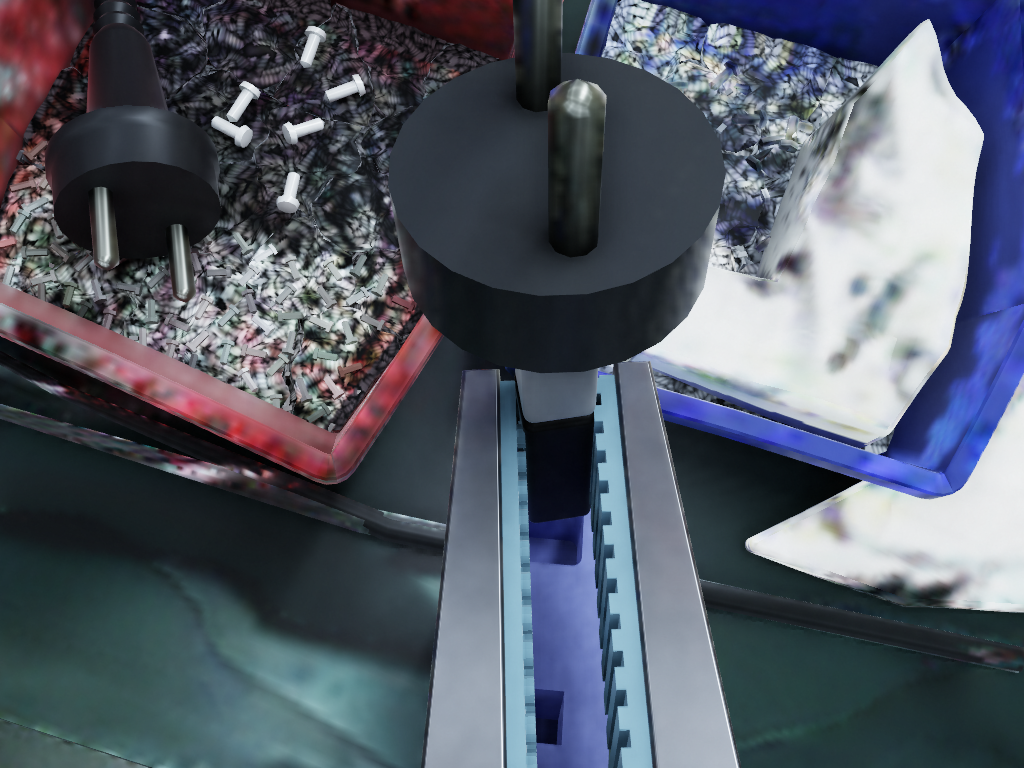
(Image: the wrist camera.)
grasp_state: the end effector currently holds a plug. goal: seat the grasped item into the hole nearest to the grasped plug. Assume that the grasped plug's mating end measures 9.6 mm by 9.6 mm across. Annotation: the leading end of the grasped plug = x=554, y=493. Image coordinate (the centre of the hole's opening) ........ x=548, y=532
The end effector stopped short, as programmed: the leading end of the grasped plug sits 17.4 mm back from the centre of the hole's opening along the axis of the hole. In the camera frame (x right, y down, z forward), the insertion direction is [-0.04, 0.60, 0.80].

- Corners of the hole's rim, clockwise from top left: x=517, y=499, x=584, y=505, x=581, y=566, x=511, y=559
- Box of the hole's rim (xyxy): [511, 499, 584, 566]
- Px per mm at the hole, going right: 6.1
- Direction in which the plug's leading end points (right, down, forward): [0.03, 0.55, 0.83]
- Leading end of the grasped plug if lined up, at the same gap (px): x=556, y=476
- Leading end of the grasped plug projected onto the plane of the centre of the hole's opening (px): x=546, y=548
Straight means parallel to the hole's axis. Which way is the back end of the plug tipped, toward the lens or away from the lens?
Toward the lens
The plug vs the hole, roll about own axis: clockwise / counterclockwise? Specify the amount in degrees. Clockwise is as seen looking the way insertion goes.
13° counterclockwise
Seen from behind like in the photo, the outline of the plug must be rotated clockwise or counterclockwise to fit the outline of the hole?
clockwise
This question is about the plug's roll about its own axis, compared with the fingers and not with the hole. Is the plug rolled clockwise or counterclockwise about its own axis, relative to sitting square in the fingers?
Counterclockwise
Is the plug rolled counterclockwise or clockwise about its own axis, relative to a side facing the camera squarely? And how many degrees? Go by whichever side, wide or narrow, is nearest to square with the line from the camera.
10° counterclockwise
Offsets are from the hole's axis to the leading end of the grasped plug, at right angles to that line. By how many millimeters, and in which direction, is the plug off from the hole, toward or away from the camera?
3.0 mm toward the camera
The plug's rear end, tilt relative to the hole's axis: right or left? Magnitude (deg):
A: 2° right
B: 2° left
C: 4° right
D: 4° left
D
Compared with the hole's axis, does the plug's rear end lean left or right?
Left
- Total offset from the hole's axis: 3.0 mm
